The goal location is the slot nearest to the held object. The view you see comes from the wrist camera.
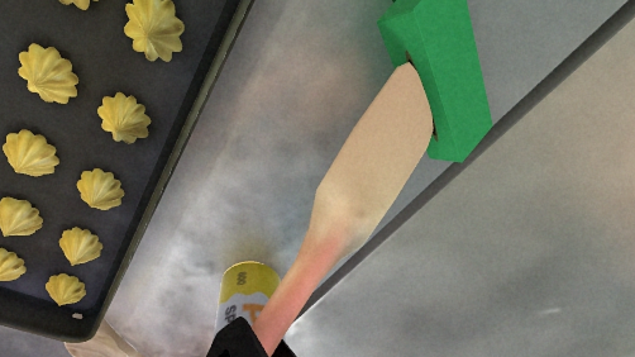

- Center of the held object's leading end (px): (424, 94)
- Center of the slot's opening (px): (423, 100)
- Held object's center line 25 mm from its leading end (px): (402, 128)
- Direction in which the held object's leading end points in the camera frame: [0.57, -0.79, 0.23]
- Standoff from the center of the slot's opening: 5 mm
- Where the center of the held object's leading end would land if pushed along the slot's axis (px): (431, 87)
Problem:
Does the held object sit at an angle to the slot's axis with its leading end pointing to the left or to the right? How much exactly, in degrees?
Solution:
7° left
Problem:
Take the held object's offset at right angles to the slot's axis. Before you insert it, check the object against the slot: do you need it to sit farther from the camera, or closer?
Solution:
Farther
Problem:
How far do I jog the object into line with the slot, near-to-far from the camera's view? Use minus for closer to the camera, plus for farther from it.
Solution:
+11 mm
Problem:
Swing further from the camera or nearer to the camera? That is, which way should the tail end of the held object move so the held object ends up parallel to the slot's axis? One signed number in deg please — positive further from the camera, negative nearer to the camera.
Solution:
7
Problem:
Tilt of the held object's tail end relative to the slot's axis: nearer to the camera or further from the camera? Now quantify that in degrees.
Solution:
7° nearer
